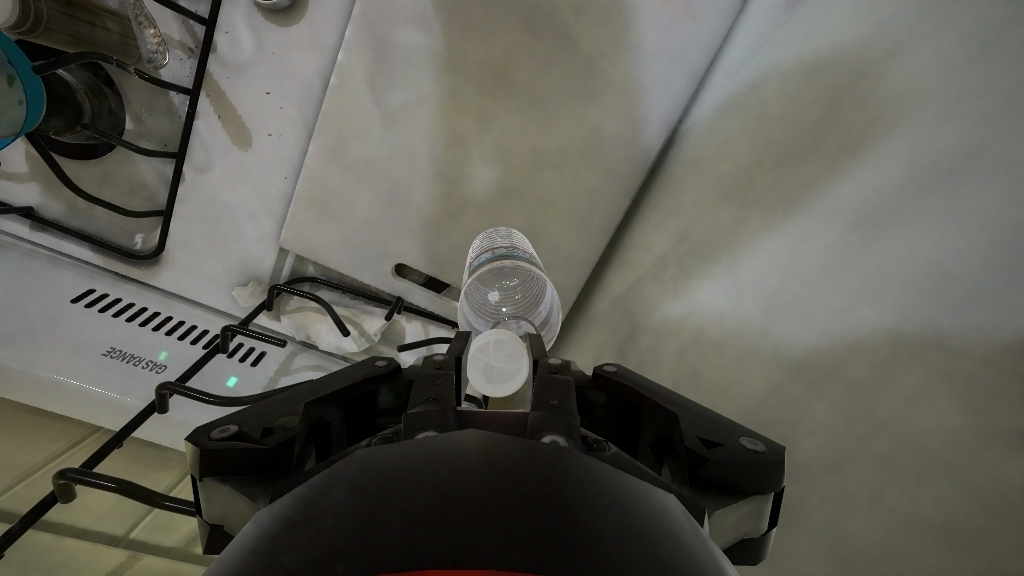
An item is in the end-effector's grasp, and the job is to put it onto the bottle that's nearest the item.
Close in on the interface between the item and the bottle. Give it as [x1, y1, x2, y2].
[420, 260, 590, 430]
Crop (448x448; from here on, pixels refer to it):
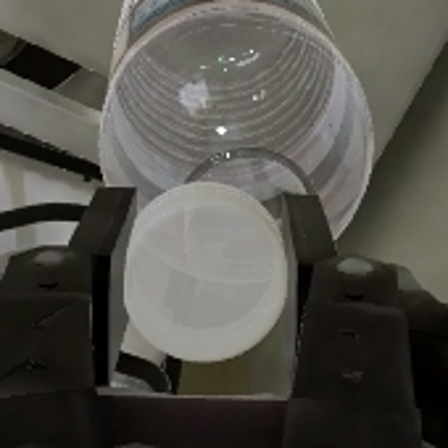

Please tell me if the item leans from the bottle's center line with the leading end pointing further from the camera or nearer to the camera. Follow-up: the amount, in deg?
further, 12 degrees

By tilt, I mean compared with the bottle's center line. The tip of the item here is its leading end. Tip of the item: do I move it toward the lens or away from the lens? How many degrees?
Toward the lens, 12°

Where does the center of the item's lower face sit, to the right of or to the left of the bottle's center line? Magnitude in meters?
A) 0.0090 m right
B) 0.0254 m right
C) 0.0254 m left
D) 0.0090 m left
D

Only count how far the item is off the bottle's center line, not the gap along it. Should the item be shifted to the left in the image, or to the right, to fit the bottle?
It should be shifted to the right.

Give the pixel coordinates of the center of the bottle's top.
(248, 216)

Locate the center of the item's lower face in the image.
(204, 261)

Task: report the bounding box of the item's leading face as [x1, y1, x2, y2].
[123, 181, 284, 339]

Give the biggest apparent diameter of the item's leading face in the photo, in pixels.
162 px

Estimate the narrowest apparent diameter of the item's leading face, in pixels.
156 px

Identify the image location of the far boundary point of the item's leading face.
(213, 338)

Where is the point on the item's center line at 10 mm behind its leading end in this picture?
(205, 279)

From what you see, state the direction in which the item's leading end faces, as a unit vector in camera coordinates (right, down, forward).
[-0.05, -0.11, 0.99]

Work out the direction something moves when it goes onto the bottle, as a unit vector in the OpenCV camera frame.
[-0.07, -0.31, 0.95]

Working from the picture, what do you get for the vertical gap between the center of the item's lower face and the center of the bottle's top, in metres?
0.0167 m

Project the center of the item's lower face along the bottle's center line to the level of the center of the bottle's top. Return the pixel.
(201, 218)

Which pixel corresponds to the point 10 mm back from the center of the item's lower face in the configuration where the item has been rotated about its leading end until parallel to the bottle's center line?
(206, 290)
